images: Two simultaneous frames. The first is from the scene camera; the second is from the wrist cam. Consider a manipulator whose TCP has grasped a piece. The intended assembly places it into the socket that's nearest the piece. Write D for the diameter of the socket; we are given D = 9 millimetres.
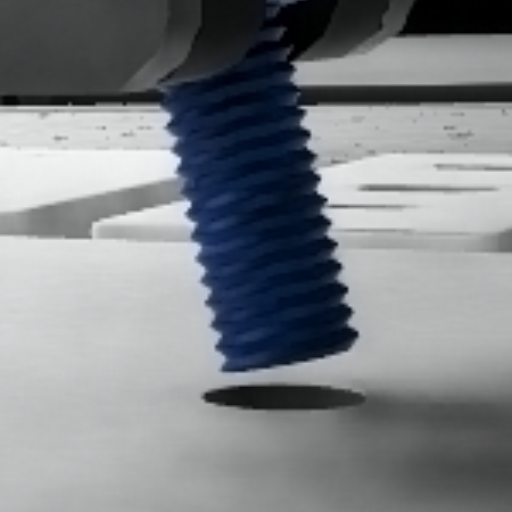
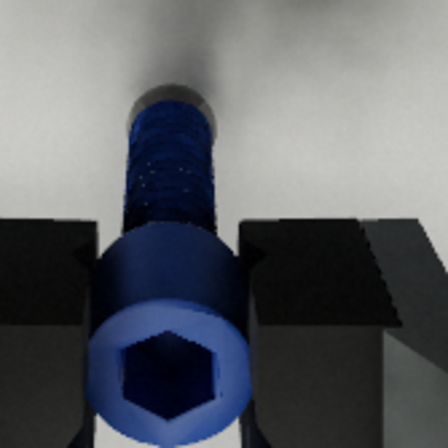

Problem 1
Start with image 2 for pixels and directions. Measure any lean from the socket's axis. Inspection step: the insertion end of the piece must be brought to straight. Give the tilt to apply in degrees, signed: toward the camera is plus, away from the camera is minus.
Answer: -11°
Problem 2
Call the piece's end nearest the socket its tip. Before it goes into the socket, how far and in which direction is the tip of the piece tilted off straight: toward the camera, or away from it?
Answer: 11° toward the camera
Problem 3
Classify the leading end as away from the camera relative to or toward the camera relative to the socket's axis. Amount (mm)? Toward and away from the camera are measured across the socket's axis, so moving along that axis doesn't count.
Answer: 0.4 mm toward
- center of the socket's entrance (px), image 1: (283, 395)
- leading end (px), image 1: (290, 359)
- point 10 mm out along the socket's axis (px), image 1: (276, 221)
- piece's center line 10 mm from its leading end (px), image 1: (251, 188)
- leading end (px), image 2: (170, 133)
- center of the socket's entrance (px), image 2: (171, 129)
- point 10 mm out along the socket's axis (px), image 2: (171, 174)
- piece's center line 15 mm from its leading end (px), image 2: (169, 241)
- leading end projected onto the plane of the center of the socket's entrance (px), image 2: (170, 124)
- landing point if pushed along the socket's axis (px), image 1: (292, 395)
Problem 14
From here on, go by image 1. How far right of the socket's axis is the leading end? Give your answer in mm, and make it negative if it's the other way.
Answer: 0.5
